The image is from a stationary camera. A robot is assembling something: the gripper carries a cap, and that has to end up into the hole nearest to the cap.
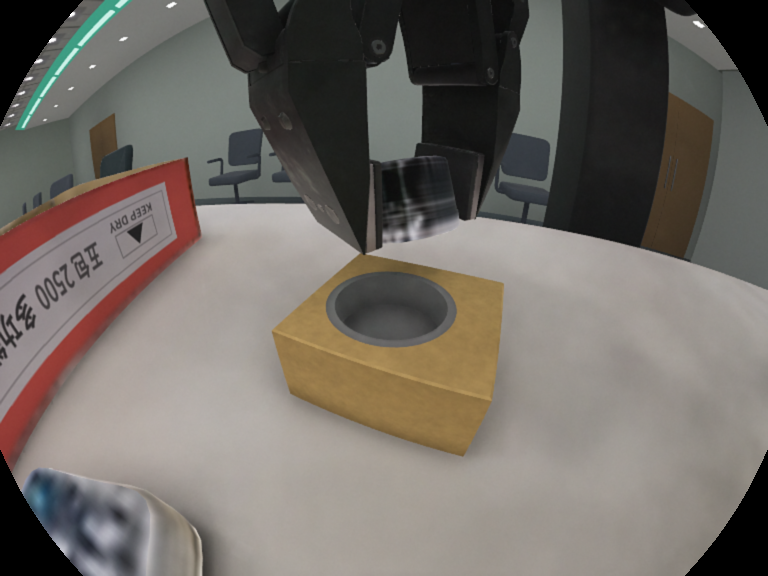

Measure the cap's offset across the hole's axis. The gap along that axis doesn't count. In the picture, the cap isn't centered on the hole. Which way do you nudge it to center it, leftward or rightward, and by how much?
Leftward, 3.3 mm
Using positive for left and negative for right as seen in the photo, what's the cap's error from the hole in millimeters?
-3.3 mm
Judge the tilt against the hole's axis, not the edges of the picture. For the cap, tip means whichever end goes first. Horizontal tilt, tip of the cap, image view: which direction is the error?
Right
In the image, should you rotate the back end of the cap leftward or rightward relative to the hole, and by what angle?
Rightward, 12°
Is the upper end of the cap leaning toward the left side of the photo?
Yes
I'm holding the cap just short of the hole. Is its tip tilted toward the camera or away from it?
Toward the camera.
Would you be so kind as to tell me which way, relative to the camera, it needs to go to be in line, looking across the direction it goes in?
Toward the camera
